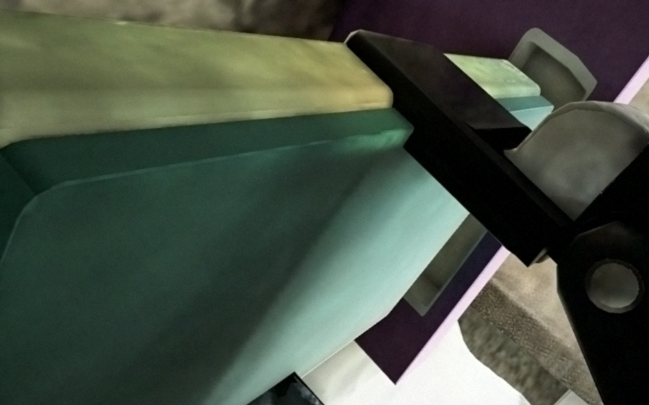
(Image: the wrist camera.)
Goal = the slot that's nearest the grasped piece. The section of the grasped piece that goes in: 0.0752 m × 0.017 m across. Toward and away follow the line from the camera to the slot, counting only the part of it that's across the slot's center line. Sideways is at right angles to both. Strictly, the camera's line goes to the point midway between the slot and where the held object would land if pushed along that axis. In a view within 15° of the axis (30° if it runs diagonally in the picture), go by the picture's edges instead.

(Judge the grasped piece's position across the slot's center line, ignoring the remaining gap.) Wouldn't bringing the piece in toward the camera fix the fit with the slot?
Yes

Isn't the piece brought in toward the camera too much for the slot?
No

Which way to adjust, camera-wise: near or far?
Near.

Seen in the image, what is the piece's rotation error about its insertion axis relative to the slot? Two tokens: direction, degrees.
clockwise 2

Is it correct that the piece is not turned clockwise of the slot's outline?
No

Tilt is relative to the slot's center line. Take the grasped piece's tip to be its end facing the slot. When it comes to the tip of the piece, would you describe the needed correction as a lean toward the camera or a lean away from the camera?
Toward
